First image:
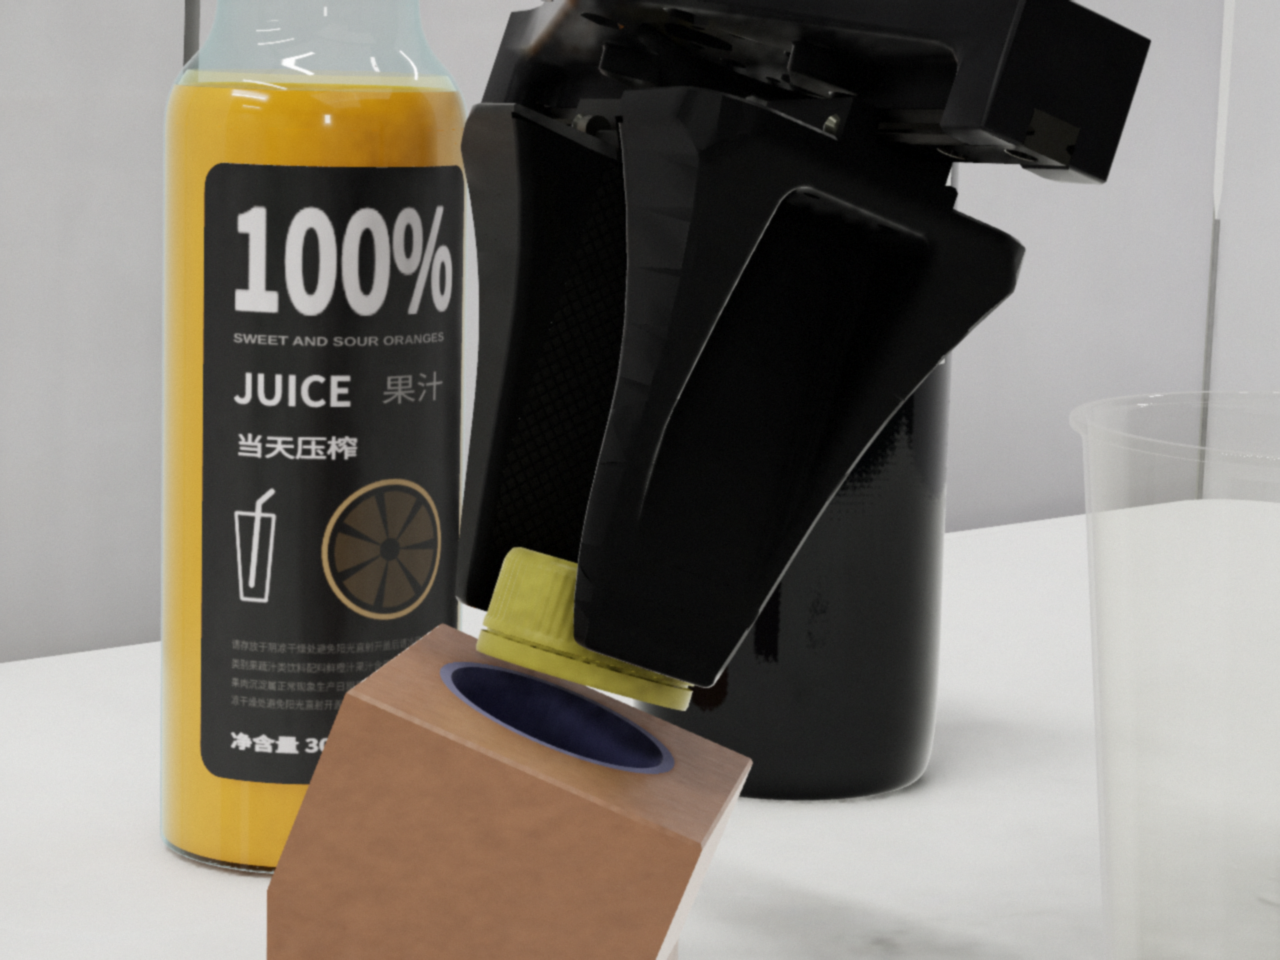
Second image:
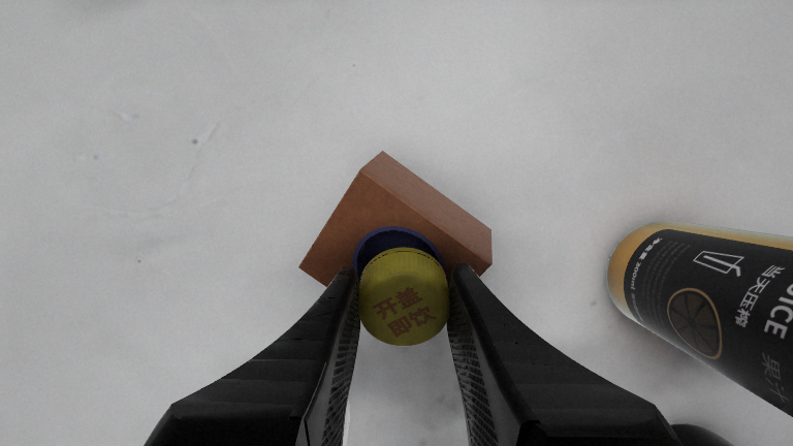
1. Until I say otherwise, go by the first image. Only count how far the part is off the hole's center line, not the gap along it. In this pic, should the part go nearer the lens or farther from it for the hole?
Nearer
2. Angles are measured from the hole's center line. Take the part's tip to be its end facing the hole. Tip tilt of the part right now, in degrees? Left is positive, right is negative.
-6.2°
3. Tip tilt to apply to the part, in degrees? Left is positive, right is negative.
+6.2°
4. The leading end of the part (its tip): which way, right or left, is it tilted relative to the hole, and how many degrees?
Right, 6.2°
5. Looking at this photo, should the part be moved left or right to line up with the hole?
It should be moved left.
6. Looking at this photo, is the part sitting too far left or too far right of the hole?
It's sitting too far right.
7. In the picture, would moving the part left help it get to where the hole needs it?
Yes
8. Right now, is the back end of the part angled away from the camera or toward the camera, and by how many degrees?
Away from the camera, 11.2 degrees
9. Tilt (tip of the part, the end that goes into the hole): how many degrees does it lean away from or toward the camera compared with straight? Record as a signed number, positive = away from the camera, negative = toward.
-11.2°
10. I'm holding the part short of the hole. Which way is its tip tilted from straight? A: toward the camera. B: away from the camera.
A
